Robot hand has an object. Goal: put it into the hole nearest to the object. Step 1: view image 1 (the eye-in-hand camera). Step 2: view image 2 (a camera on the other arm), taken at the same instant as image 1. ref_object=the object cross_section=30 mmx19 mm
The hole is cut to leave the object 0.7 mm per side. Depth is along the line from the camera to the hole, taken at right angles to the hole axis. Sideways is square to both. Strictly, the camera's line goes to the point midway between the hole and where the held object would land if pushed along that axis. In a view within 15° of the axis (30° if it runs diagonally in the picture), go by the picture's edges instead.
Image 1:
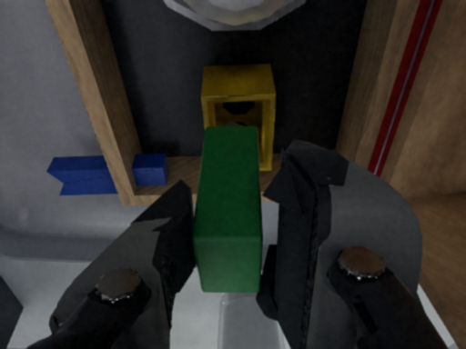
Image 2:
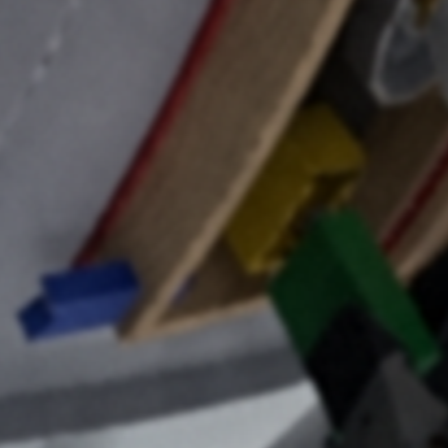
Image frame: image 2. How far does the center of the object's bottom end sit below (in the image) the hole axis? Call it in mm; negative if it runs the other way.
3.3
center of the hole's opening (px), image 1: (239, 137)
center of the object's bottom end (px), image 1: (232, 142)
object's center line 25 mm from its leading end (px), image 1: (231, 188)
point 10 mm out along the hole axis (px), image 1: (240, 153)
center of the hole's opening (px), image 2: (309, 219)
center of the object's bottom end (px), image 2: (301, 228)
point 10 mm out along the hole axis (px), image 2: (327, 246)
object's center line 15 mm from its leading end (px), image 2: (326, 270)
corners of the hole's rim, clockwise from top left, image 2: (316, 179), (361, 169), (303, 254), (256, 266)
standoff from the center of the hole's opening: 0.9 mm
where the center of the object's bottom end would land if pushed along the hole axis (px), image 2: (300, 225)
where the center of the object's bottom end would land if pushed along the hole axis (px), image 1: (232, 141)
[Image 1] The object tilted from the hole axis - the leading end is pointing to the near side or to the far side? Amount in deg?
0 degrees
